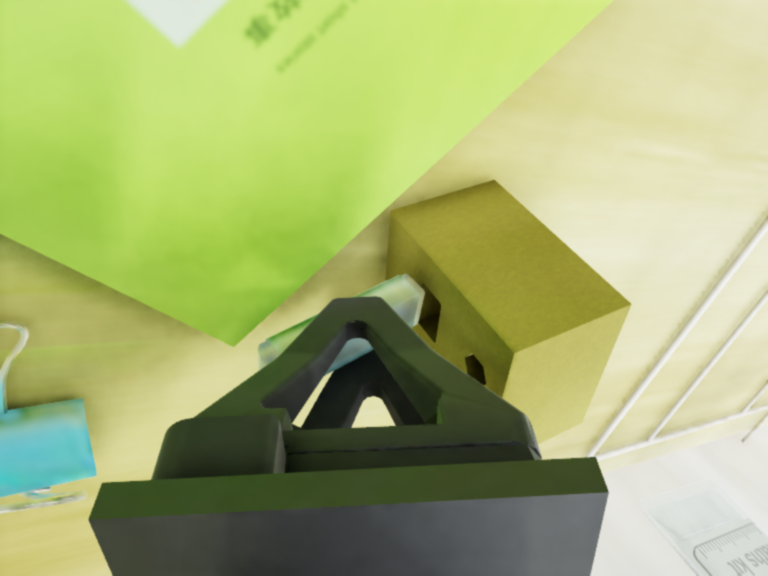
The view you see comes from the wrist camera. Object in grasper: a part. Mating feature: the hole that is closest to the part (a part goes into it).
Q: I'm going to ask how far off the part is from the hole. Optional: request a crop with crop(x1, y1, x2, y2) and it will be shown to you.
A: crop(350, 220, 520, 390)
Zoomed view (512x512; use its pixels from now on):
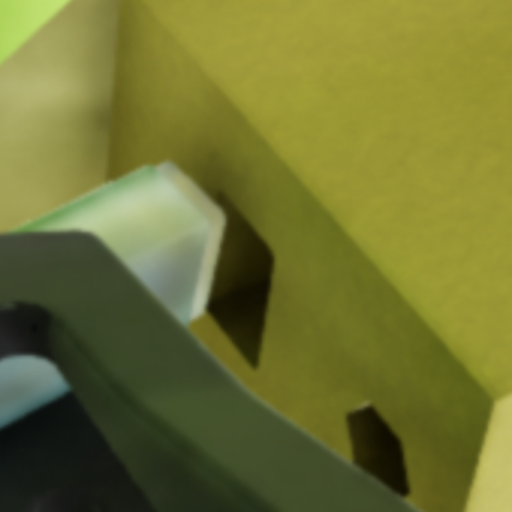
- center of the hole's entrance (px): (237,281)
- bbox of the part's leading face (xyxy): [152, 154, 232, 314]
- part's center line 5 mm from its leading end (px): (151,255)
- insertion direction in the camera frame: [0.87, -0.30, 0.38]
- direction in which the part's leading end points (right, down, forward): [0.79, -0.38, 0.49]
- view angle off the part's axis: 59 deg
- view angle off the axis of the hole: 65 deg
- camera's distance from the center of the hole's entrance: 20.7 cm
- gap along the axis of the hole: 2 mm
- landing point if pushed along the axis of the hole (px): (209,229)
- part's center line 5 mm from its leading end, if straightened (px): (147,251)
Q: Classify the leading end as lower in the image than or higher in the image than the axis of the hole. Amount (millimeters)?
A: higher, 6 mm
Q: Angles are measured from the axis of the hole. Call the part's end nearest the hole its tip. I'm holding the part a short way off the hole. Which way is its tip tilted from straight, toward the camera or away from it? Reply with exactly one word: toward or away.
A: away
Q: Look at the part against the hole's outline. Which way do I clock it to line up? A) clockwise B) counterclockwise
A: B
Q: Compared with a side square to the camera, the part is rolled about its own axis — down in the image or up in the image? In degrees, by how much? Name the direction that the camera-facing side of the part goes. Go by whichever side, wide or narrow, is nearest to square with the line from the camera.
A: up, 33 deg
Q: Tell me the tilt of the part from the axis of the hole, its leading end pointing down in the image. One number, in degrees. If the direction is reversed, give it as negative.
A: -6
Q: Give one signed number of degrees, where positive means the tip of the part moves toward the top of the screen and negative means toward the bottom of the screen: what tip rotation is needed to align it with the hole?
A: -6
